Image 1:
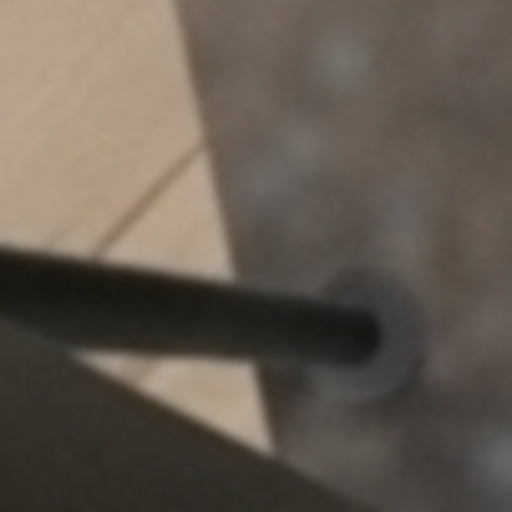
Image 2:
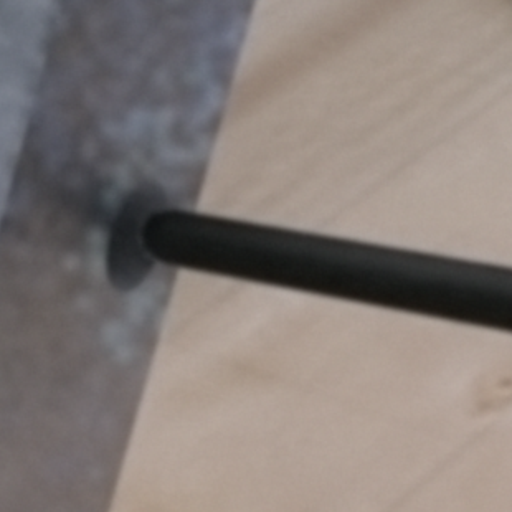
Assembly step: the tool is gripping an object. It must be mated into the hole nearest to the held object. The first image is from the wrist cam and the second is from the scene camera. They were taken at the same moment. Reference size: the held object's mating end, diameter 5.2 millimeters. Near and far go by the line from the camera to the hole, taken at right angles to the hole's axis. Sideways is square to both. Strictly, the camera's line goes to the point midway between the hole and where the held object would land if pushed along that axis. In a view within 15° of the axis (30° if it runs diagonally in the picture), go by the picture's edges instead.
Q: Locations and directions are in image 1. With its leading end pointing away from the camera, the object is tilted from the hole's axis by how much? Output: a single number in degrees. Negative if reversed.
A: -1

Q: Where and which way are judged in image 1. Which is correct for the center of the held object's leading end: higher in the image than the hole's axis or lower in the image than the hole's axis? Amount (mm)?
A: 0.2 mm lower

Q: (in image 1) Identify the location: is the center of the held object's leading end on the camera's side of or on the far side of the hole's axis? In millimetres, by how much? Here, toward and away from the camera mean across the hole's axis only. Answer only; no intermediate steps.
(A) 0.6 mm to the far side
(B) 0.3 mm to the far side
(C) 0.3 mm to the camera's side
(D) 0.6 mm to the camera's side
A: D

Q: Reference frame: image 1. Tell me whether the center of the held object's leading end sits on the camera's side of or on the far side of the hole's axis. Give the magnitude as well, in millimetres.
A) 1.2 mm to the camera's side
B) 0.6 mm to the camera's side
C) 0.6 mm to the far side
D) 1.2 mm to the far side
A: B

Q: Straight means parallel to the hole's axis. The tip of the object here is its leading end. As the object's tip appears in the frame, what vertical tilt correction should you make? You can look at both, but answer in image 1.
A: Tip tilted down

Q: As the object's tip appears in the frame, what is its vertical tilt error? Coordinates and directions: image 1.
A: Tip tilted up
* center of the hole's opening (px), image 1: [364, 332]
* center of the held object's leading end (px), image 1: [366, 336]
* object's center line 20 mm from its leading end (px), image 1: [215, 321]
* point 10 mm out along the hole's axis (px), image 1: [306, 303]
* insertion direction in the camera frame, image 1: [0.48, 0.24, 0.84]
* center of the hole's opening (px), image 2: [137, 236]
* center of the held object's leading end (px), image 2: [143, 232]
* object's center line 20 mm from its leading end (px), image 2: [364, 272]
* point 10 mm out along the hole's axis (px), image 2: [237, 269]
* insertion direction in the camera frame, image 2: [-0.85, -0.30, 0.44]
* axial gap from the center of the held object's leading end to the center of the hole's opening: 0.6 mm
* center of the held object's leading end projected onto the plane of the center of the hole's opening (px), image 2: [137, 230]
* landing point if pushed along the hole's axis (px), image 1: [369, 338]

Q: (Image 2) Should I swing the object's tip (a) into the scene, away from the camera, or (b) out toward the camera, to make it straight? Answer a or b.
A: a

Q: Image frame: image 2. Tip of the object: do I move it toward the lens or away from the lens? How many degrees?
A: Away from the lens, 7°
